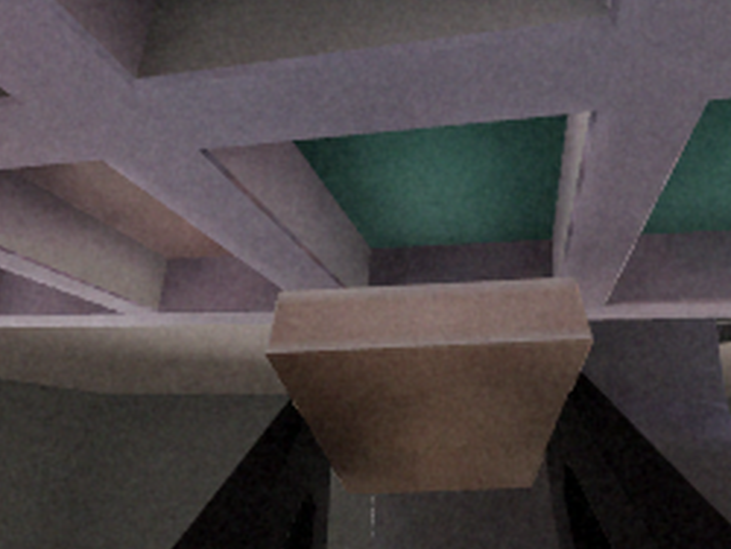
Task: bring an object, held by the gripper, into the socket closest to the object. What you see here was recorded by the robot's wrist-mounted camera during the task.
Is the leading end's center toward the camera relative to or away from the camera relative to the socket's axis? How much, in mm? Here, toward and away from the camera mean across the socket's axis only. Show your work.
Leading end at (432, 384), socket at (432, 250)
Gap along the axis ≈ 19.5 mm
Pushed straight in, it lands at (436, 277)
Its miss has a component of 26.5 px away from the camera
Scale that way ≈ 2.31 px/mm
Offset = 26.5 / 2.31 = 11.5 mm
Answer: away, 11.5 mm
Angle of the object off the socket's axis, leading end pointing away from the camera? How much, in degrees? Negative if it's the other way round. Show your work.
If it were straight, the object would be seen about 82° from end-on
It's seen about 61° from end-on
Its rear end leans 82 - 61 = 21° toward the camera, so its leading end points away from the camera
Answer: 21
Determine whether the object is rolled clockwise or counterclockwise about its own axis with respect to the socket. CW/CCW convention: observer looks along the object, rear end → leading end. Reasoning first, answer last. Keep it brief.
Across its leading end, its midline runs from (323, 389) to (543, 379)
Matched to the socket, that would run from (327, 396) to (545, 371)
So it's rolled about 8° clockwise
Answer: clockwise
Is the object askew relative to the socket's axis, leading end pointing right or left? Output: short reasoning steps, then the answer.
Leading end at (432, 384)
10 mm back along its center line: (434, 440)
If it were straight, that would be at (430, 445)
The difference has a component of 3.7 px right
At about 6.23 px/mm, that's 3.7 / 6.23 = 0.6 mm
Its rear end leans asin(0.6 / 10) = 3° that way, so its leading end points left
Answer: left
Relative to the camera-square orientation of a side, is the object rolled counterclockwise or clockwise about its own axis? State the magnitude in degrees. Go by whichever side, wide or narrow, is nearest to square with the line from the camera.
counterclockwise, 1°
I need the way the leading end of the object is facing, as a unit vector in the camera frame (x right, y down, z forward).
[-0.02, -0.80, 0.59]
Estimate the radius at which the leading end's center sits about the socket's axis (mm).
11.5 mm
